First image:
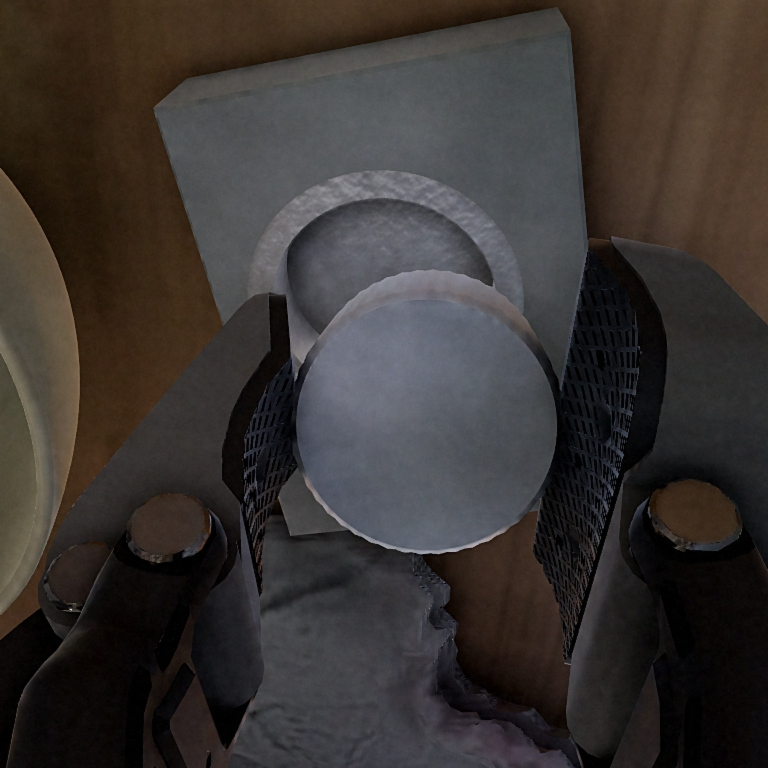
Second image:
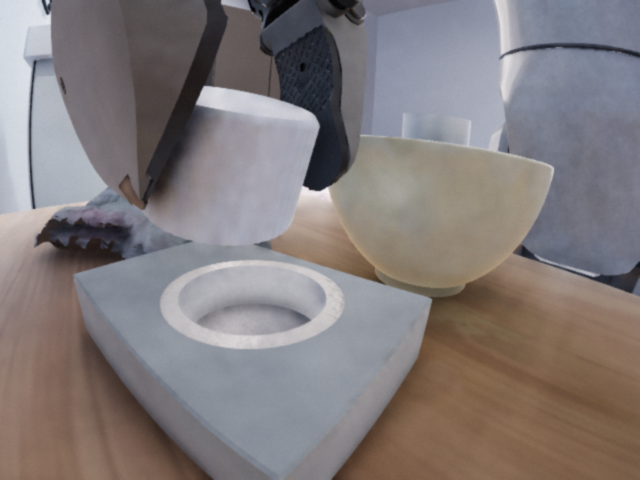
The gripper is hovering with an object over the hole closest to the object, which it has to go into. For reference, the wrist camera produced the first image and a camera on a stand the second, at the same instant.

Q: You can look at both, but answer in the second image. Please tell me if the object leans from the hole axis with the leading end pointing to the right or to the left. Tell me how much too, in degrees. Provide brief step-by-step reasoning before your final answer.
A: Leading end at (217, 200)
20 mm back along its center line: (232, 116)
If it were straight, that would be at (219, 114)
The difference has a component of 13.9 px to the right
At about 4.54 px/mm, that's 13.9 / 4.54 = 3.1 mm
Its back end leans asin(3.1 / 20) = 9° that way, so its leading end points to the left
So: 9° left

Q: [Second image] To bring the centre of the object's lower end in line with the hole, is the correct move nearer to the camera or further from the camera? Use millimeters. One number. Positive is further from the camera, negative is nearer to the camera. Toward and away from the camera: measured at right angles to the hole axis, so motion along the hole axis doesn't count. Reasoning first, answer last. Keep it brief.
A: The second image: leading end at (217, 200), hole at (252, 293)
The first image: leading end at (429, 386), hole at (384, 305)
Let g be the gap along the axis, d the offset away from the second image's camera, and s the offset to the right in the second image
s ≈ -8.3 mm
In the second image it looks 21.3 mm out along the axis: 0.89 g + 0.45 d + 0.02 s = 21.3
In the first image it looks 11.3 mm out along the axis: 0.45 g + 0.83 d - 0.32 s = 11.3
Solving: g = 26.0 mm, d = -3.7 mm
So: 3.7

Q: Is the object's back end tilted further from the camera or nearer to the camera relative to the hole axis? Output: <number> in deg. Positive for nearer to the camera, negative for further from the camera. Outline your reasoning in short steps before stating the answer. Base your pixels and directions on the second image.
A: If it were straight, the object would be seen about 80° from end-on
It's seen about 64° from end-on
Its back end leans 80 - 64 = 16° nearer to the camera, so its leading end points further from the camera
So: 16
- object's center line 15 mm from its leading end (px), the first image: (426, 411)
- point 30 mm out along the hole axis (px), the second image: (251, 181)
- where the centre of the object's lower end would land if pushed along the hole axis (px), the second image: (221, 300)
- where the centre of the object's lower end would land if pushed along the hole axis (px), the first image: (433, 311)
